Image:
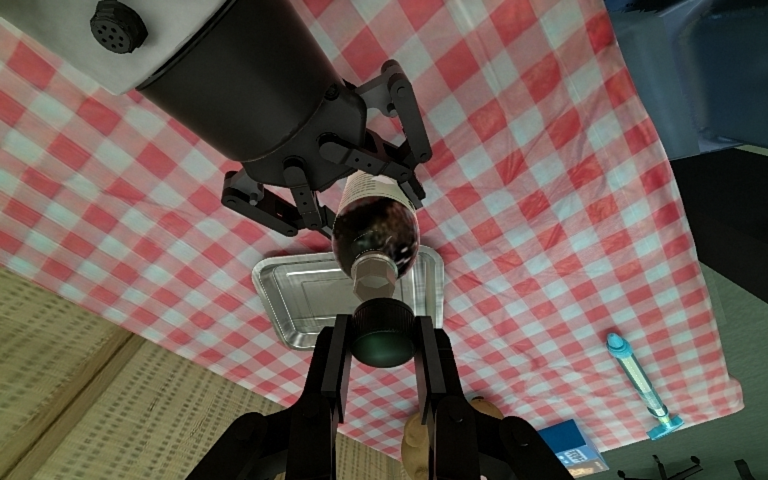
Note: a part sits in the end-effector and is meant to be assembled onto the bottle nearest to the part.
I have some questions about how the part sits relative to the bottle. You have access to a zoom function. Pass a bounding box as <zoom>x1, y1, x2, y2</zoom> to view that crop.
<zoom>320, 230, 460, 370</zoom>
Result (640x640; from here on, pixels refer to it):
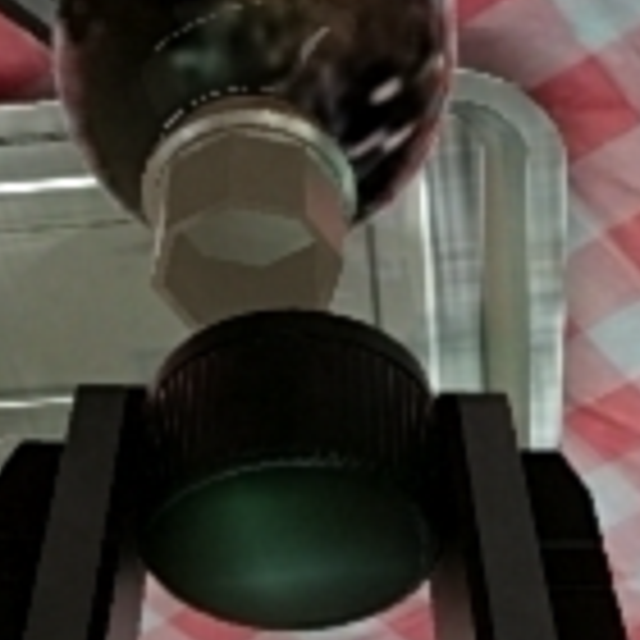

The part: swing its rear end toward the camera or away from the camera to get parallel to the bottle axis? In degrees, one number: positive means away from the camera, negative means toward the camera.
-3

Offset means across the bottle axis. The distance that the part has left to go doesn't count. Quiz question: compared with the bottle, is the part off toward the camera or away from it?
Toward it

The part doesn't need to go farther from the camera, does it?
Yes, it does.
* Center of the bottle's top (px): [247, 274]
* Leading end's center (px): [291, 404]
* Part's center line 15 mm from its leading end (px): [290, 532]
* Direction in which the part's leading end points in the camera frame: [0.01, -0.58, 0.81]
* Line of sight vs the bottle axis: 42°
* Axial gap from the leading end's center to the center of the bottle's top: 26.5 mm
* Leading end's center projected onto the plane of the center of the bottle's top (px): [290, 238]
